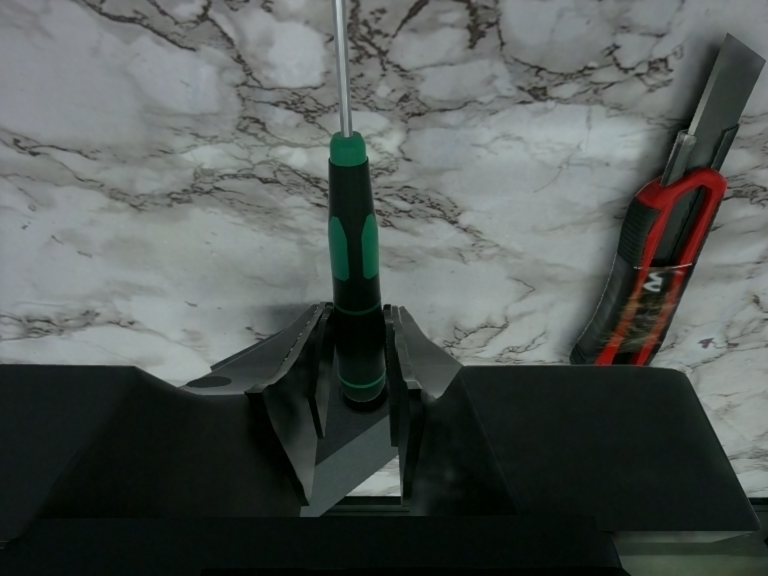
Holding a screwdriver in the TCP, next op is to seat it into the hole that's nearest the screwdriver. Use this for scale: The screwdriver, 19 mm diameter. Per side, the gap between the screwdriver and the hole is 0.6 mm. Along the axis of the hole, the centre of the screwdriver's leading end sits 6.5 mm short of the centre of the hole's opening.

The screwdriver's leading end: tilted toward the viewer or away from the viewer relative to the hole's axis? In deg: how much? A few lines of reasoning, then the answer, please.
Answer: Leading end at (362, 386)
50 mm back along its center line: (356, 294)
If it were straight, that would be at (356, 295)
The difference has a component of 1.2 px away from the viewer
At about 1.96 px/mm, that's 1.2 / 1.96 = 0.6 mm
Its tail end leans asin(0.6 / 50) = 1° that way, so its leading end points toward the viewer
Final answer: Toward, 1 degree
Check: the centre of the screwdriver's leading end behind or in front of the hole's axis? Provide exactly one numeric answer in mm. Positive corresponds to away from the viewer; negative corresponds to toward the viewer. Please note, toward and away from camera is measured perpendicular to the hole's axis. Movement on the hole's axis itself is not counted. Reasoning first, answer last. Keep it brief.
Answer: Leading end at (362, 386), hole at (364, 391)
Gap along the axis ≈ 6.5 mm
Pushed straight in, it lands at (363, 395)
Its miss has a component of 3.9 px toward the viewer
Scale that way ≈ 1.97 px/mm
Offset = 3.9 / 1.97 = 2.0 mm
Final answer: -2.0
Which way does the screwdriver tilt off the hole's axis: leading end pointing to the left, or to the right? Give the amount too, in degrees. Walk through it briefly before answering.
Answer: Leading end at (362, 386)
50 mm back along its center line: (356, 294)
If it were straight, that would be at (356, 295)
The difference has a component of 1.0 px to the right
At about 2.99 px/mm, that's 1.0 / 2.99 = 0.3 mm
Its tail end leans asin(0.3 / 50) = 0° that way
Final answer: 0 degrees
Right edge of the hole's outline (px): (388, 389)
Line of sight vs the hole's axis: 36 degrees
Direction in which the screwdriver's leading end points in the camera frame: [0.01, 0.77, 0.64]
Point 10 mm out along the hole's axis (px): (363, 376)
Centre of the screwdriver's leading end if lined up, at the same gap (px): (364, 382)
